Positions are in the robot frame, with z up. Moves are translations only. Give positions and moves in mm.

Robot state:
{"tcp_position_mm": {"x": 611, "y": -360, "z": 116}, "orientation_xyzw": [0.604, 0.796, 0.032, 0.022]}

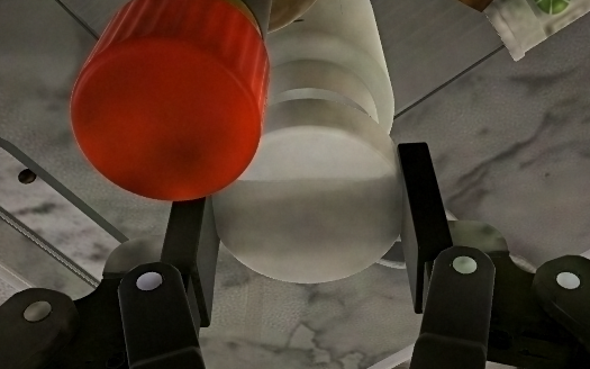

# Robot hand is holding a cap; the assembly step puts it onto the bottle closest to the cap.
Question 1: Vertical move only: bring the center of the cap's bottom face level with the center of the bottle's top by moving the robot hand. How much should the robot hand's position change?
{"x": 0, "y": 0, "z": -17}

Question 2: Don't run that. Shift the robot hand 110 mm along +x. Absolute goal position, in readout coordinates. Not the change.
{"x": 721, "y": -360, "z": 116}
